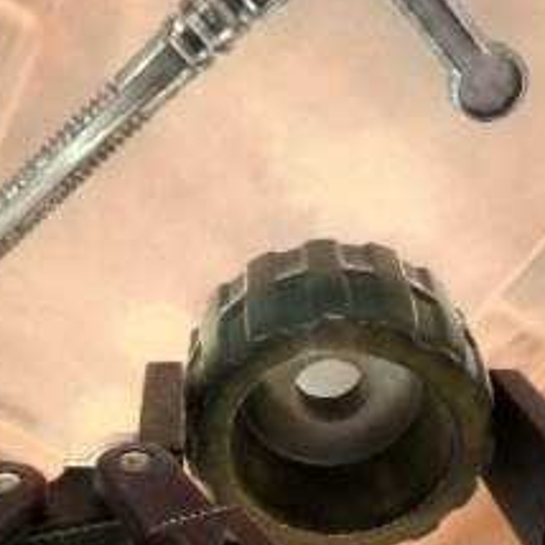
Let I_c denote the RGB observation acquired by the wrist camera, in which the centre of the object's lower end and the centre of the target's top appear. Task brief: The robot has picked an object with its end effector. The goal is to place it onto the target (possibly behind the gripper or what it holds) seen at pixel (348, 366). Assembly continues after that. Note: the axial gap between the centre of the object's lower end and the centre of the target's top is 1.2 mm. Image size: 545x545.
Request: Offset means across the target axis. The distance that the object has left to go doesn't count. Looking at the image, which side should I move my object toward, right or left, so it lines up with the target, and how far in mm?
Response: Right, 5 mm
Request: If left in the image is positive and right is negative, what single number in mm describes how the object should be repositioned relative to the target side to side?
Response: -5 mm
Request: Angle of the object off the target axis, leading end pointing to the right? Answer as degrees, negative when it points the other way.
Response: -1
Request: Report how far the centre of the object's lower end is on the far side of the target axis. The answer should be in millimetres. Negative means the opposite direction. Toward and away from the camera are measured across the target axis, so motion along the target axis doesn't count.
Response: -2
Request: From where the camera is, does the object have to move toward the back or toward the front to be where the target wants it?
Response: back
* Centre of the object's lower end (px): (326,366)
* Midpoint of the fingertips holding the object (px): (321,401)
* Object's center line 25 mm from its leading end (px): (336,435)
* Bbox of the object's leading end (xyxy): [187, 236, 469, 475]
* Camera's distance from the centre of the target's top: 18.4 cm
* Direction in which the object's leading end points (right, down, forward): [0.05, -0.48, 0.88]
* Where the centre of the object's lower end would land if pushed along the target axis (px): (326,363)
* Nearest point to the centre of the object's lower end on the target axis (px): (348,369)
